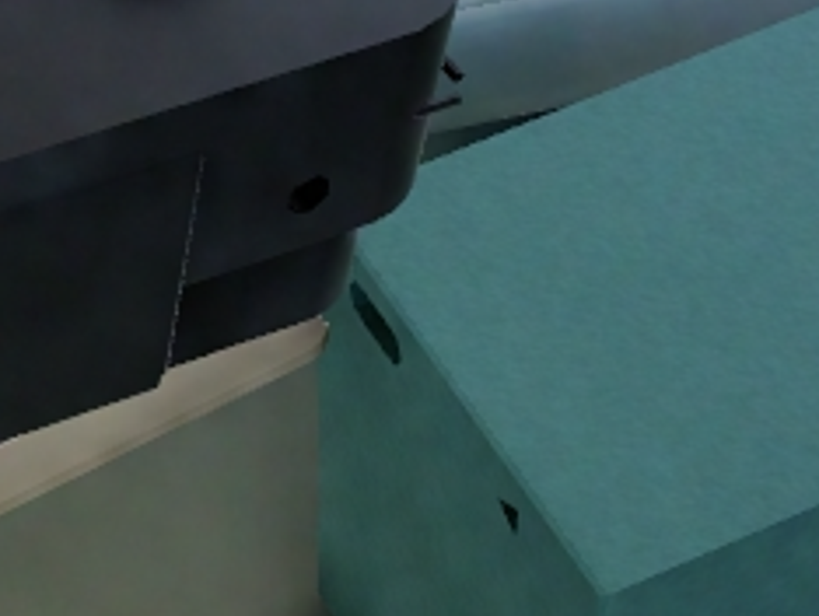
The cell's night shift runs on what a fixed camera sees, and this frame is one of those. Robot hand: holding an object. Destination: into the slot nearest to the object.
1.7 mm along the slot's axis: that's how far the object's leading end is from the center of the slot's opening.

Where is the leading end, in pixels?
(324, 320)

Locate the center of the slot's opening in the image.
(375, 323)

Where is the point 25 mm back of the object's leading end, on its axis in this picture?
(54, 453)

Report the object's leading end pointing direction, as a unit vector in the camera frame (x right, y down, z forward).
[0.88, -0.43, 0.20]

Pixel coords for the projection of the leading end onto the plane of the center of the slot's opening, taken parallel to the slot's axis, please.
(343, 312)

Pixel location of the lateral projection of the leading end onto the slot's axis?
(355, 331)

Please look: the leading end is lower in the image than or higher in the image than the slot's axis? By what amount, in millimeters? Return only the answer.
Higher, 2 mm

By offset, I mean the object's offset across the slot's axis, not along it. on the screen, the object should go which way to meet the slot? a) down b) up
a

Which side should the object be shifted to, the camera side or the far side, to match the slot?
The camera side, 6 mm.

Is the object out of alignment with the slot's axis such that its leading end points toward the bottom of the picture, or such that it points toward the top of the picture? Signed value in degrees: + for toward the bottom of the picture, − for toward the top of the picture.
-4

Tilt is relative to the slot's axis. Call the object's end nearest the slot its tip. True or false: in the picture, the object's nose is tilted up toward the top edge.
True
